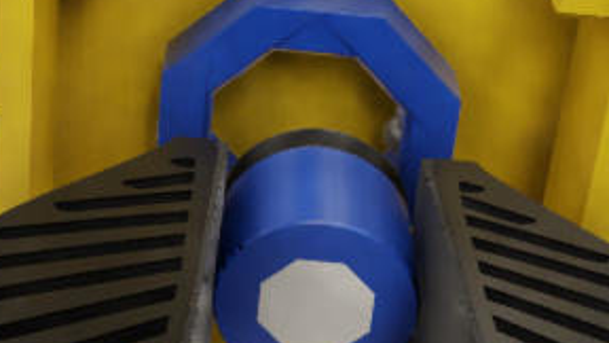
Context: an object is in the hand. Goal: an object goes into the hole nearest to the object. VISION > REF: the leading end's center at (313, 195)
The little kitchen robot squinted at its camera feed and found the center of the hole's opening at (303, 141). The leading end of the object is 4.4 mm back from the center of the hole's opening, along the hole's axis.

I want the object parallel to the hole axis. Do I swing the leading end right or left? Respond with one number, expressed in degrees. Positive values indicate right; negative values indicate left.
0
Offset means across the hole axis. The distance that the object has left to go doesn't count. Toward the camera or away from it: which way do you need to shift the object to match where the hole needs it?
Toward
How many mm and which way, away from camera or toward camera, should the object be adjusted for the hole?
4.7 mm toward the camera.
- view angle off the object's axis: 36 degrees
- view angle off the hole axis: 34 degrees
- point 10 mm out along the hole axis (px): (304, 191)
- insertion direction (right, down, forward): [0.06, -0.37, 0.93]
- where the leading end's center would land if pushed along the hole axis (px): (312, 174)
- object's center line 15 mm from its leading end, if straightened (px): (314, 278)
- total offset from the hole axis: 4.8 mm
